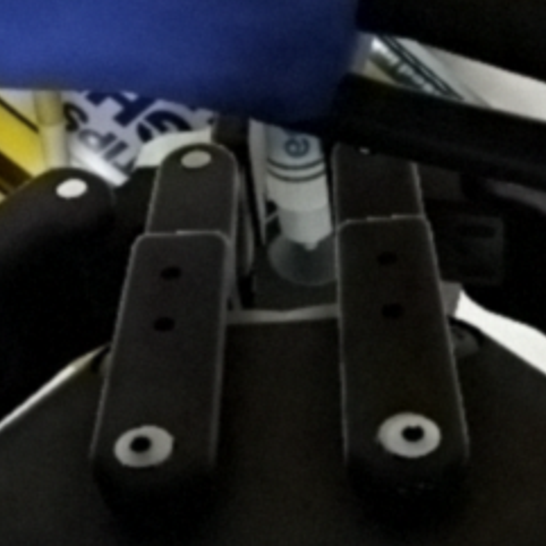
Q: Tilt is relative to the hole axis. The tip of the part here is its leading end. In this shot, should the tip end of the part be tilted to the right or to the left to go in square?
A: It should be tilted to the left.
